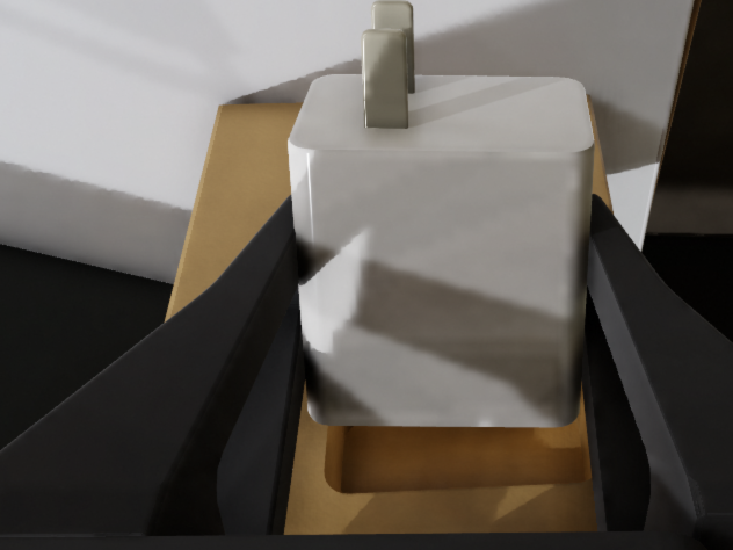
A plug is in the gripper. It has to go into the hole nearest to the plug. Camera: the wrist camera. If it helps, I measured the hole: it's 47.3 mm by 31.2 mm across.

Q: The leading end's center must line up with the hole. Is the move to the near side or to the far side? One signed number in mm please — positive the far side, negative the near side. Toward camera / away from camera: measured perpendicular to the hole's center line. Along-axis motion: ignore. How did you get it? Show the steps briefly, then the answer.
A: Leading end at [447, 373], hole at [461, 409]
Gap along the axis ≈ 13.1 mm
Pushed straight in, it lands at [448, 419]
Its miss has a component of 9.4 px to the near side
Scale that way ≈ 4.75 px/mm
Offset = 9.4 / 4.75 = 2.0 mm
Final answer: +2.0

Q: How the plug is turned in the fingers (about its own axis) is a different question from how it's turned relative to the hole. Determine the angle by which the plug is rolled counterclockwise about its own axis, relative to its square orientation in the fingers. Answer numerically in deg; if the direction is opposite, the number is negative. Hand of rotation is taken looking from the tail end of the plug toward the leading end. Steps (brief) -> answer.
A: Across its leading end, its midline runs from [317, 372] to [575, 374]
Square in the fingers, that would run from [317, 374] to [575, 372]
So it's rolled about 2° clockwise
Final answer: -2

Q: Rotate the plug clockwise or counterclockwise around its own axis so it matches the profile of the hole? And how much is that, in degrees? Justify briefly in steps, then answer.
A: Across its leading end, its midline runs from [317, 372] to [575, 374]
Matched to the hole, that would run from [316, 376] to [575, 369]
So it's rolled about 3° clockwise
Final answer: Counterclockwise, 3°

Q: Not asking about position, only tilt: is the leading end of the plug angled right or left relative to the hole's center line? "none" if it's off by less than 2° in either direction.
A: none

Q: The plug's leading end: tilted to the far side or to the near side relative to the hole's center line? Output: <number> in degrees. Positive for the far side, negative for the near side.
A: -14

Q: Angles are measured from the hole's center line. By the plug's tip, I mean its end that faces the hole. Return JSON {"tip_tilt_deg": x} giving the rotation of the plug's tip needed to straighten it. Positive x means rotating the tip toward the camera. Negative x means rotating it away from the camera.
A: {"tip_tilt_deg": -14}

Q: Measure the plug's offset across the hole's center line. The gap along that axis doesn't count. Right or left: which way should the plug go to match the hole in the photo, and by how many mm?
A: Right, 2.3 mm

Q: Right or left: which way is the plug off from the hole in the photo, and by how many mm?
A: Left, 2.3 mm
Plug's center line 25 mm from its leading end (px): [446, 246]
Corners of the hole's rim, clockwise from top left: [334, 345], [582, 335], [603, 481], [321, 495]
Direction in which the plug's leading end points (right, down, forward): [-0.02, 0.91, 0.41]
